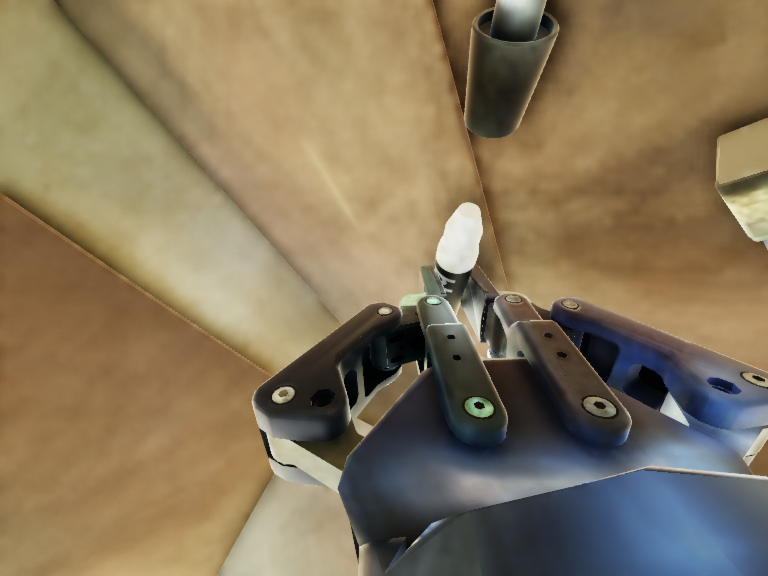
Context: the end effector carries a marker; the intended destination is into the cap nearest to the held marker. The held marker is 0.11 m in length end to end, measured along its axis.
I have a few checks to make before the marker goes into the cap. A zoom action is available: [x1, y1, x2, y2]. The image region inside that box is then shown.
[390, 100, 620, 330]
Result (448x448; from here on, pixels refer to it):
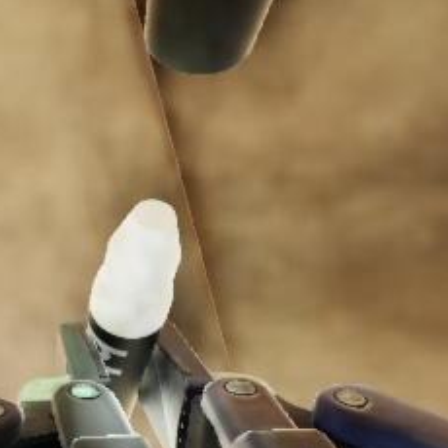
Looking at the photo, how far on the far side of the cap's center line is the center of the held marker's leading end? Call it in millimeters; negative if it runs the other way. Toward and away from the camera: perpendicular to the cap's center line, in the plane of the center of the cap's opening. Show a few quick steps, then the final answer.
Leading end at (154, 215), cap at (197, 40)
Gap along the axis ≈ 33.2 mm
Pushed straight in, it lands at (194, 52)
Its miss has a component of 12.4 px towards the camera
Scale that way ≈ 4.28 px/mm
Offset = 12.4 / 4.28 = 2.9 mm
So: -2.9
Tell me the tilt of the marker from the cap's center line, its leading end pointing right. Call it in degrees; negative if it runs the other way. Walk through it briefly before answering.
Leading end at (154, 215)
50 mm back along its center line: (113, 356)
If it were straight, that would be at (119, 355)
The difference has a component of 5.4 px left
At about 4.04 px/mm, that's 5.4 / 4.04 = 1.3 mm
Its back end leans asin(1.3 / 50) = 1° that way, so its leading end points right
So: +1
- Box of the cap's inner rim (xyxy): [146, 10, 249, 72]
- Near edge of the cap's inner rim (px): (189, 71)
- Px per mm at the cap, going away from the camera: 4.2
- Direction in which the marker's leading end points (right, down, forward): [-0.01, -0.52, -0.86]
